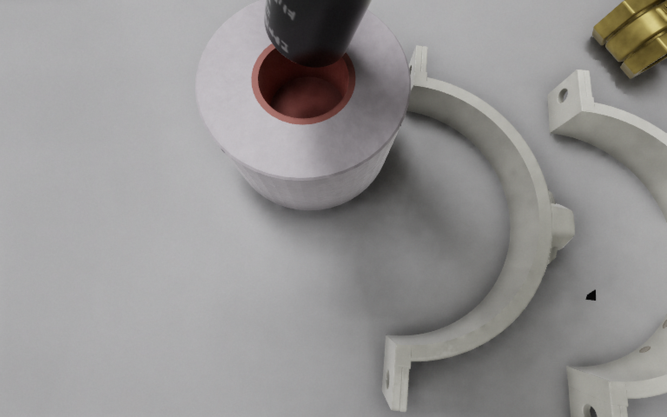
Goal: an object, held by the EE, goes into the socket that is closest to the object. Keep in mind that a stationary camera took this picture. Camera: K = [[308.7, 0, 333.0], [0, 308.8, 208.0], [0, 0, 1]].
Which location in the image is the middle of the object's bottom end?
(307, 30)
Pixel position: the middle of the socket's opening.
(303, 77)
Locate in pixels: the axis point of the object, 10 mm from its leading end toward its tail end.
(314, 5)
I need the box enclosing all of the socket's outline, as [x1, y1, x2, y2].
[258, 39, 348, 118]
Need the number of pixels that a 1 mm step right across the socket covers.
2.9
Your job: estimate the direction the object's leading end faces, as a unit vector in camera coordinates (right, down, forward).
[-0.29, 0.16, 0.94]
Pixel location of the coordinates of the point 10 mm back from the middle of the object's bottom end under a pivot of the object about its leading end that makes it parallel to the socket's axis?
(305, 2)
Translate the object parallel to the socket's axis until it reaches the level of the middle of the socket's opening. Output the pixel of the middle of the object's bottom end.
(309, 54)
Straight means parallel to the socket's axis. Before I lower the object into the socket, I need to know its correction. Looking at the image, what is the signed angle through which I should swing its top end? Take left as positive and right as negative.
15°
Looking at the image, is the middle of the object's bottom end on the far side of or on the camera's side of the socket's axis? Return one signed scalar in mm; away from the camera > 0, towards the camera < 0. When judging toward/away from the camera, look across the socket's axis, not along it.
+9.2
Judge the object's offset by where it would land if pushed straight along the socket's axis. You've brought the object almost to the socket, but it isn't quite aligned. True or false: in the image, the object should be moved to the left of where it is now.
True
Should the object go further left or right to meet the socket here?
left
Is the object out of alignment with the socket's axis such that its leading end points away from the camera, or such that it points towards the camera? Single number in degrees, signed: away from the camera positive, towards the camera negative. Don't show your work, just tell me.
+6
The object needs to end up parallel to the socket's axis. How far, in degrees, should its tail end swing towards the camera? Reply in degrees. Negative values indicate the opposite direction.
-6
